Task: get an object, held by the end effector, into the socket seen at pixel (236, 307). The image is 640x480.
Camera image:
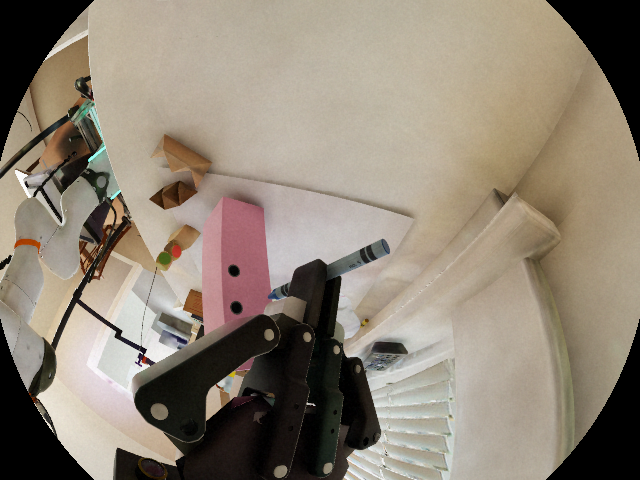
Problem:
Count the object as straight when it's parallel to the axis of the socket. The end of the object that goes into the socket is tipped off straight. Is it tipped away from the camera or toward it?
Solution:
toward
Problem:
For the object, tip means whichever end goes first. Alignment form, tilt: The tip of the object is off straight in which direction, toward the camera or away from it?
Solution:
The tip is off straight by 5° toward the camera.
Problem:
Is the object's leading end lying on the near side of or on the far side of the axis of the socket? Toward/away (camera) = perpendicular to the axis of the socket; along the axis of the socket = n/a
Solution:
far side
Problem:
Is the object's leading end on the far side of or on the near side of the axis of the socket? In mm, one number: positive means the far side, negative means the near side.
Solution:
12.1
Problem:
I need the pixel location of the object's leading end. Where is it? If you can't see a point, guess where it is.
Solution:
(268, 297)
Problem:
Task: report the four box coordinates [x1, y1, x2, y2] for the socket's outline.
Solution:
[231, 302, 241, 313]
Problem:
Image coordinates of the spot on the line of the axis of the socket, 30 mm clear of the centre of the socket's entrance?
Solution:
(254, 300)
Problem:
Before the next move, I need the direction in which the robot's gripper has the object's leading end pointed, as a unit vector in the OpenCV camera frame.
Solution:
[-0.74, 0.41, 0.54]
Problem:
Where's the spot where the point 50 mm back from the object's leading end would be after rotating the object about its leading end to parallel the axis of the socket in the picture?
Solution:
(316, 277)
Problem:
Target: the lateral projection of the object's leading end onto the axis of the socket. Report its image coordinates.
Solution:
(253, 300)
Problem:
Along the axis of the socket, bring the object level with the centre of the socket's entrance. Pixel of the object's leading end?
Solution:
(249, 305)
